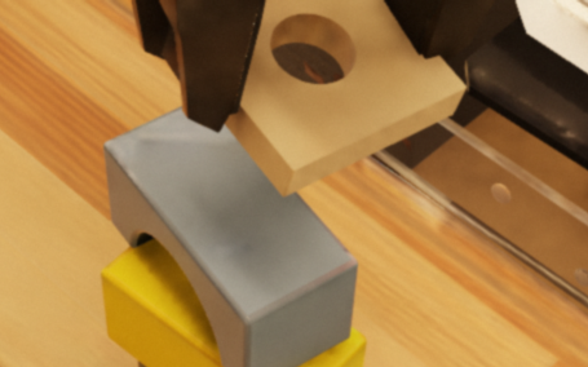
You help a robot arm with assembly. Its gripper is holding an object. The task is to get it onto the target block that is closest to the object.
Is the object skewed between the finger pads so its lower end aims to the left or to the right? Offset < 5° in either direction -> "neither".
neither
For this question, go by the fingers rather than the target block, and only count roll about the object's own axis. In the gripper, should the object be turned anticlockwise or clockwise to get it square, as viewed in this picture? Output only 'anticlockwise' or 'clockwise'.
clockwise
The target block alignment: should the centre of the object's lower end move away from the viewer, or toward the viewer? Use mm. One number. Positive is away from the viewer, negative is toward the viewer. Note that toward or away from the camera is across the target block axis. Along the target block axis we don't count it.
0.2
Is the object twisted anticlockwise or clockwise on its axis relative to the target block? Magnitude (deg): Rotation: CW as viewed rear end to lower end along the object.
3° anticlockwise
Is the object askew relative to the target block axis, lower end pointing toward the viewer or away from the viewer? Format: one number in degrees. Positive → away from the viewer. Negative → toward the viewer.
6
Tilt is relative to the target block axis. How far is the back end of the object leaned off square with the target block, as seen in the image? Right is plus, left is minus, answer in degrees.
10°
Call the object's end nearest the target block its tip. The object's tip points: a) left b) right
a
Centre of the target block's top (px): [226, 199]
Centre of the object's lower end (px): [304, 75]
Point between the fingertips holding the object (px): [302, 57]
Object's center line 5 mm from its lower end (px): [310, 60]
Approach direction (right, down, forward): [-0.01, 0.60, 0.80]
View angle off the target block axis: 39°
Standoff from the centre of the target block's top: 39.3 mm
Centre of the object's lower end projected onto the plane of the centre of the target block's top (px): [297, 201]
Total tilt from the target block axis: 12°
